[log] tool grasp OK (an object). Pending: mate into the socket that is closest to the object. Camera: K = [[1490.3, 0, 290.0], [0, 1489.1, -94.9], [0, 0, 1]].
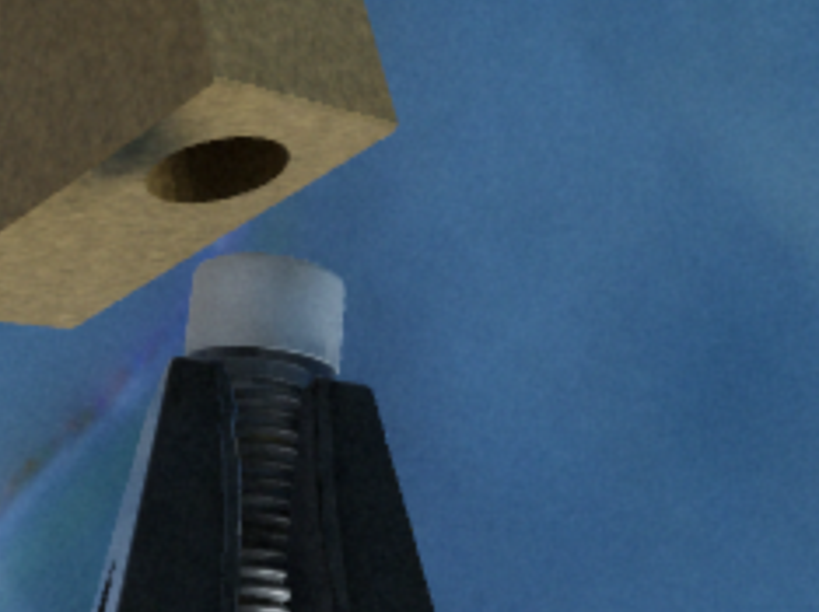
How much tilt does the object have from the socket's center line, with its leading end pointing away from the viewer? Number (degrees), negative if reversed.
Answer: -2.7
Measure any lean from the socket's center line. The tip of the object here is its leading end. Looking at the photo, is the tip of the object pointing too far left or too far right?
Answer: It's pointing too far right.
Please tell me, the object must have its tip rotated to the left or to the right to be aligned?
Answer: To the left.
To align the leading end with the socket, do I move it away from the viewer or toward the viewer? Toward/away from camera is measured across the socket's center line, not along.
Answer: Away
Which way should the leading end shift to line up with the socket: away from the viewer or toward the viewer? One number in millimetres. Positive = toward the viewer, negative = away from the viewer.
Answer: -6.7
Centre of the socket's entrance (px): (217, 171)
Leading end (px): (270, 274)
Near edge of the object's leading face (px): (264, 250)
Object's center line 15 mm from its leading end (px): (252, 457)
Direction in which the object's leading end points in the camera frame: [0.09, -0.86, 0.51]
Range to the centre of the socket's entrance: 14.3 cm
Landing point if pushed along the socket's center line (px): (240, 134)
